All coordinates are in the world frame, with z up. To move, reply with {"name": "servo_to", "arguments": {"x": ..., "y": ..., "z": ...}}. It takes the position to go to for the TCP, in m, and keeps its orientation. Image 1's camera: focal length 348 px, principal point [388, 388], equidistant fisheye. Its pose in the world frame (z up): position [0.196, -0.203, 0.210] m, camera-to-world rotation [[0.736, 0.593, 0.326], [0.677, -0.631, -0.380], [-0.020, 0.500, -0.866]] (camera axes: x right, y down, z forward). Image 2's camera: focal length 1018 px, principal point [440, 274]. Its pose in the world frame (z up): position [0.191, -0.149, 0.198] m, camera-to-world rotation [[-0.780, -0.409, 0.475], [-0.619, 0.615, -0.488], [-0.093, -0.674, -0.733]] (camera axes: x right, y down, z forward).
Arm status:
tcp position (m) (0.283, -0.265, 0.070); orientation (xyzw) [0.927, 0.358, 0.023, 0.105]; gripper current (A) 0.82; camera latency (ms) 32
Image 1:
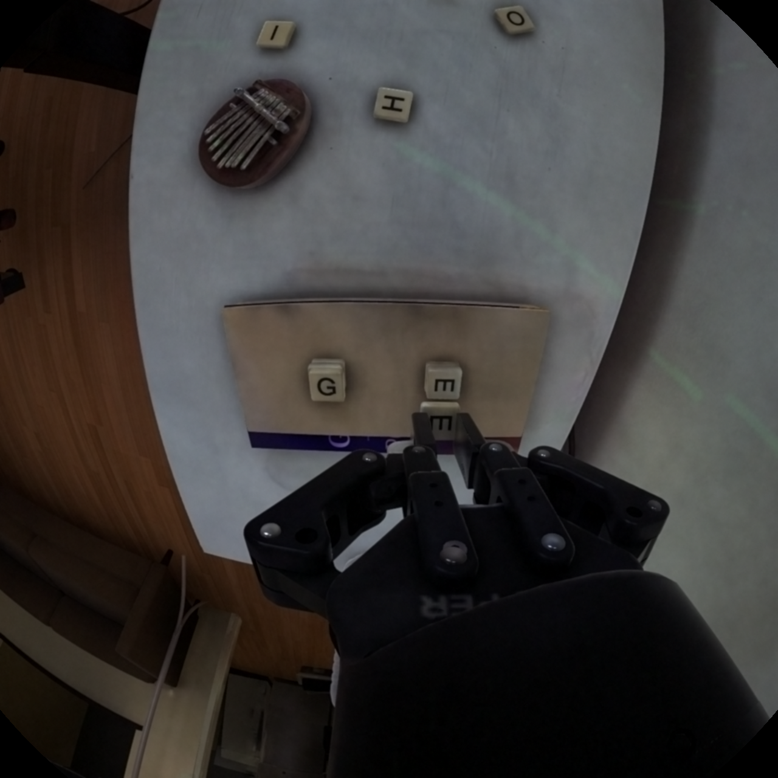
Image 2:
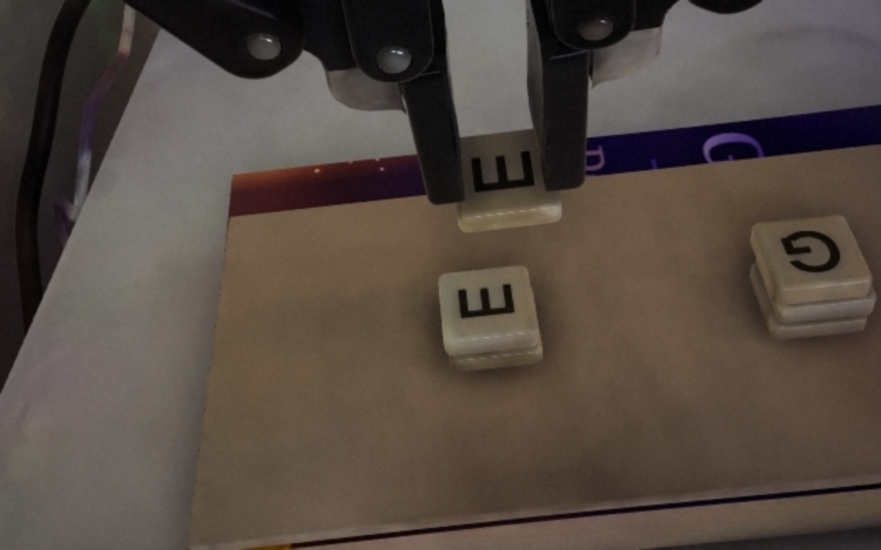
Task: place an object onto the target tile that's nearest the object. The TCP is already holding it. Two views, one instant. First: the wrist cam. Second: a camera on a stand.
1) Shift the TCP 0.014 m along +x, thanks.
{"name": "servo_to", "arguments": {"x": 0.297, "y": -0.265, "z": 0.070}}

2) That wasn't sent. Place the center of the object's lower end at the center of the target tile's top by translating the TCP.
{"name": "servo_to", "arguments": {"x": 0.284, "y": -0.258, "z": 0.043}}

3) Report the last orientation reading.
[0.927, 0.358, 0.023, 0.105]
